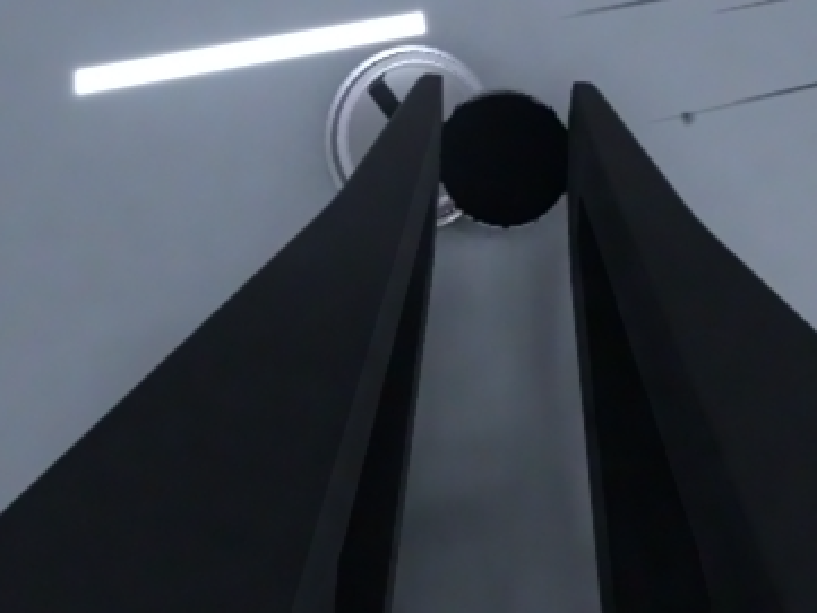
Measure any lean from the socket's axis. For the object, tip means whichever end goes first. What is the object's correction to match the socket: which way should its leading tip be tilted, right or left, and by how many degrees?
Left, 11.4 degrees

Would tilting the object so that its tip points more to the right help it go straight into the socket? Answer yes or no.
no

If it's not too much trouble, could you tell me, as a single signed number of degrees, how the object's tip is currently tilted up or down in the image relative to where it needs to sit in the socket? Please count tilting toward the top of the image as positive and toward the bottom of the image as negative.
+21.7°

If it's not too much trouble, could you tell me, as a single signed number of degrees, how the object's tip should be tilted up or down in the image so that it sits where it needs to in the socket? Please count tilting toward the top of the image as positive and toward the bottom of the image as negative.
-21.7°

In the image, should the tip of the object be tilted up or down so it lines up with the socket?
down

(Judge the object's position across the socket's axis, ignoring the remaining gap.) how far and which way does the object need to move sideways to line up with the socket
11.7 mm left

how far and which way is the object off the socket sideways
11.7 mm right

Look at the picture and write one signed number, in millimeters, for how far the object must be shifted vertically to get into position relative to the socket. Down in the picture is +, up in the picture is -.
-3.0 mm

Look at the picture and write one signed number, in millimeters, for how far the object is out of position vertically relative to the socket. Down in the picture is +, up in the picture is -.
+3.0 mm

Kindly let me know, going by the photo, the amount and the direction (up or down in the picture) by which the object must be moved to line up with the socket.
Up, 3.0 mm
